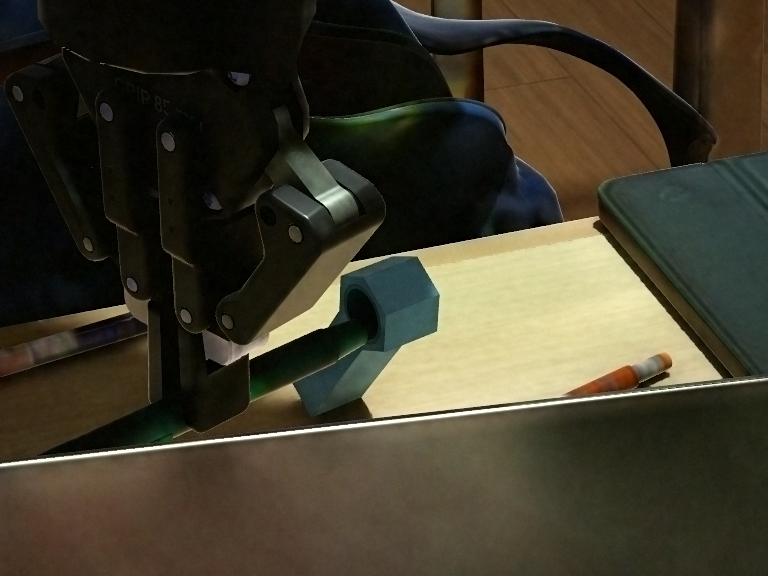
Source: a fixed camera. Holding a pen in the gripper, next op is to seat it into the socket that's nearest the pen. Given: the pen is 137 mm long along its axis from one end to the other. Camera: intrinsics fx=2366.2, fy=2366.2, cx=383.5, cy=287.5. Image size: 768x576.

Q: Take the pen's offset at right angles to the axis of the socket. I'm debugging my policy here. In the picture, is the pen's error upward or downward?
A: Downward
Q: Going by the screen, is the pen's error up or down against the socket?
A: The error is down on the screen.
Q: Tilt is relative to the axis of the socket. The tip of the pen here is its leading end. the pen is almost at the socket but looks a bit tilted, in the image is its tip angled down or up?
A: its tip is angled up.
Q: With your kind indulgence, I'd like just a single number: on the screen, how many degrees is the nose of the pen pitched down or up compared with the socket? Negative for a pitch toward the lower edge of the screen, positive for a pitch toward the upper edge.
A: +2°
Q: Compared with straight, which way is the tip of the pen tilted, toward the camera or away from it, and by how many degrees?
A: Away from the camera, 9°
